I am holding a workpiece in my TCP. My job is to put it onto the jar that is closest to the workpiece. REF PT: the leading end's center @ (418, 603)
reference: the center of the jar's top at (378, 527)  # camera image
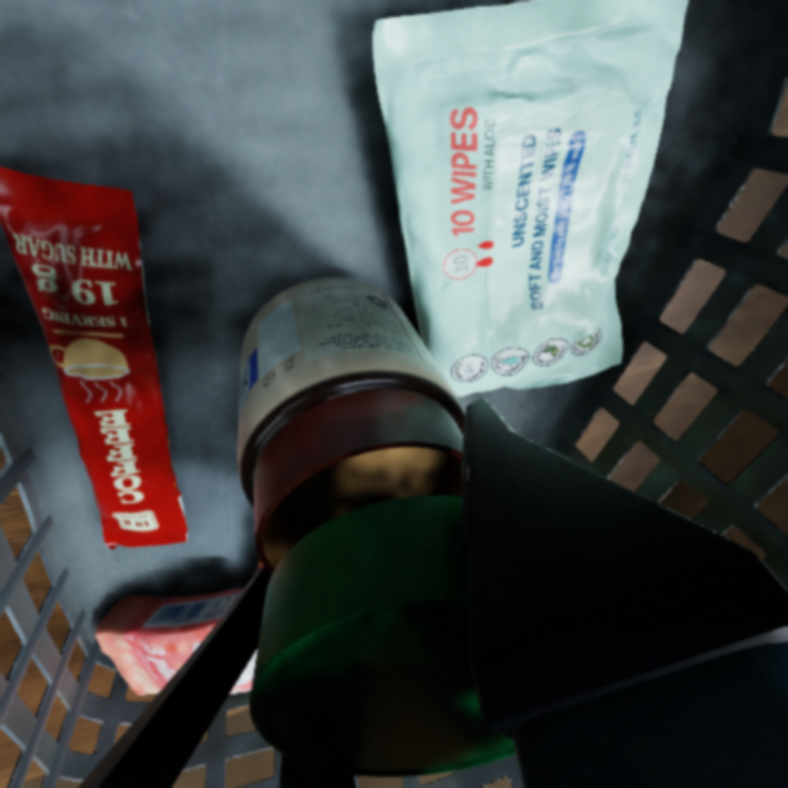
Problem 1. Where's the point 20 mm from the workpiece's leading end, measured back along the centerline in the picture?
(432, 703)
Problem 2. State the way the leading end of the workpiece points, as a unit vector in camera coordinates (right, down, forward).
[-0.08, -0.51, 0.85]
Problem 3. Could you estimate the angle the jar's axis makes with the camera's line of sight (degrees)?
57.3 deg
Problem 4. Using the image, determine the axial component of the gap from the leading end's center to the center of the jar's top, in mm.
18.8 mm
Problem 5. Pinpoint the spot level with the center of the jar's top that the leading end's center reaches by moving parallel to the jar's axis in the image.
(396, 532)
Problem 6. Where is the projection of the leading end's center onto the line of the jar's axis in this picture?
(399, 599)
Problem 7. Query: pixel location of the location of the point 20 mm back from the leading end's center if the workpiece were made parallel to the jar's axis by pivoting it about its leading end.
(450, 705)
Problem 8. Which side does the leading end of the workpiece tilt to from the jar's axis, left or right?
right
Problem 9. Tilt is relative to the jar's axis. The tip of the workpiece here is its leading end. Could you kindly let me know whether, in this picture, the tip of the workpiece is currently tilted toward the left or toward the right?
The tip is tilted toward the right.
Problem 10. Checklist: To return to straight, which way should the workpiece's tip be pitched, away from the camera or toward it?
The tip should be pitched 9.7° toward the camera.
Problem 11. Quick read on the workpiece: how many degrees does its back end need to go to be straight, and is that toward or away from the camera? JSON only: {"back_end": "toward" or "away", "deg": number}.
{"back_end": "away", "deg": 9.7}
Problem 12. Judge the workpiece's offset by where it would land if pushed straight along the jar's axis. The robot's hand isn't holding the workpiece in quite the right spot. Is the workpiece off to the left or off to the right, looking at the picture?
It's off to the right.
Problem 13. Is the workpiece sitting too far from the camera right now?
Yes
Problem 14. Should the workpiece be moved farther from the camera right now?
No
